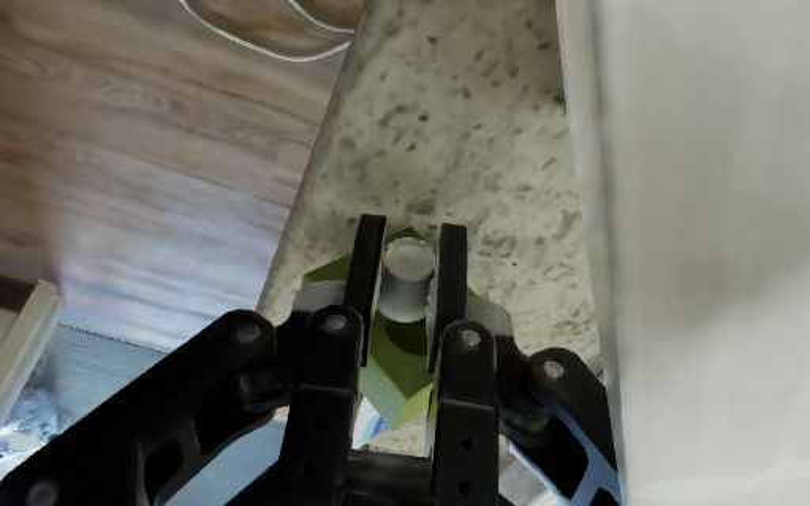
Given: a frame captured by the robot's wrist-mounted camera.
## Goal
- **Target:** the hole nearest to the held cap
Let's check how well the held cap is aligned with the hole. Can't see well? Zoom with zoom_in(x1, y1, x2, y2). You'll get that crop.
zoom_in(300, 210, 460, 370)
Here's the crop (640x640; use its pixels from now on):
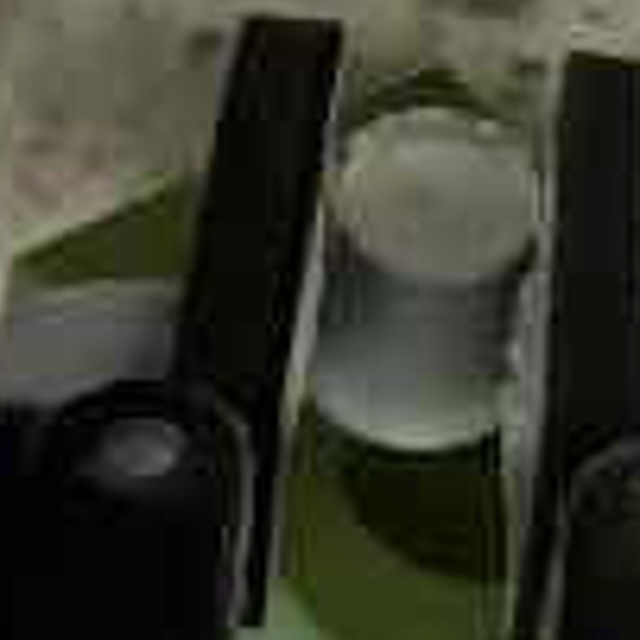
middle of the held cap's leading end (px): [415, 347]
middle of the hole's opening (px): [467, 467]
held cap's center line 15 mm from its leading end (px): [433, 222]
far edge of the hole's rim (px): [504, 368]
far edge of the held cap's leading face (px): [453, 250]
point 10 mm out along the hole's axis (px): [501, 386]
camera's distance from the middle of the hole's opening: 19.8 cm
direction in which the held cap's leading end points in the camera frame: [-0.08, 0.61, 0.79]
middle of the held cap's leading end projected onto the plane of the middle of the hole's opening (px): [385, 428]

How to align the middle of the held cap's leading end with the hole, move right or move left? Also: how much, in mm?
right, 6.7 mm

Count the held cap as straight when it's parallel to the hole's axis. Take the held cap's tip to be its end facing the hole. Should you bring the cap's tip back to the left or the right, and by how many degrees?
The left, 7°

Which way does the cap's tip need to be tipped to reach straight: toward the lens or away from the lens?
Toward the lens, by 7°.

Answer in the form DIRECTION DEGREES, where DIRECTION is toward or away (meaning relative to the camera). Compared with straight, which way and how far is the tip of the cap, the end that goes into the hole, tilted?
away 7
